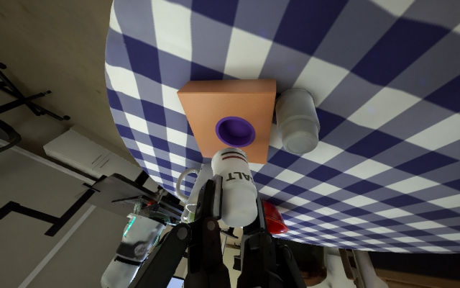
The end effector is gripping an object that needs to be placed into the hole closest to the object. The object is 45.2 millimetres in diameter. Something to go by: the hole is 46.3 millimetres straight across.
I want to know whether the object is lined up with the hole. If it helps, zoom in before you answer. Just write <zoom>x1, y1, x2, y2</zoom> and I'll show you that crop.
<zoom>140, 70, 290, 220</zoom>
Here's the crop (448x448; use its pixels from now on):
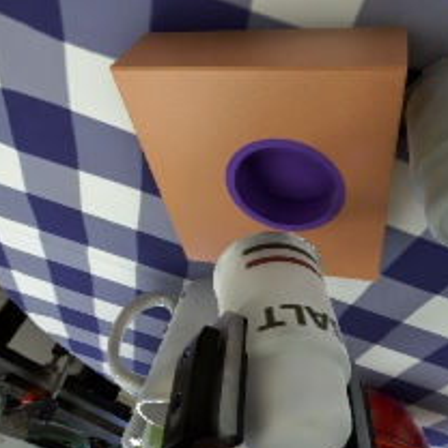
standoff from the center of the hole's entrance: 37.8 mm
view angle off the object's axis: 39°
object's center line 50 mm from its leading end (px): [287, 377]
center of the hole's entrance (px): [283, 189]

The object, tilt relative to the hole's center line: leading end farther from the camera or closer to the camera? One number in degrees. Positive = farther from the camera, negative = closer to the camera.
20

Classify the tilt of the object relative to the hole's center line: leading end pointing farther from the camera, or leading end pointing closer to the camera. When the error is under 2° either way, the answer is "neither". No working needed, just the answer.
farther

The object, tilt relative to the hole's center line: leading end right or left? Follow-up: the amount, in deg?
left, 16°
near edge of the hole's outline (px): [295, 149]
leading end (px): [268, 275]
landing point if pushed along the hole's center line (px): [286, 211]
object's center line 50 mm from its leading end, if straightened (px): [234, 397]
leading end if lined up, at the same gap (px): [264, 254]
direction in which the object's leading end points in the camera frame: [-0.12, -0.51, 0.85]
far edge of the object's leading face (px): [261, 316]

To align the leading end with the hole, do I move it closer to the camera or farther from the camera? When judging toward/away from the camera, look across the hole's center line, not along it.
closer

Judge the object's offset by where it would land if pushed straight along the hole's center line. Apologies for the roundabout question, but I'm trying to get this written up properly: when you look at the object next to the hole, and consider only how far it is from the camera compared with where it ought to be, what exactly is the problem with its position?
It's too far from the camera

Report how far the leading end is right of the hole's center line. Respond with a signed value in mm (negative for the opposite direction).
4.1

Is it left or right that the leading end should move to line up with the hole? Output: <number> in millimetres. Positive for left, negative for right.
4.1
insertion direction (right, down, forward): [0.22, -0.71, 0.66]
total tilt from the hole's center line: 26°
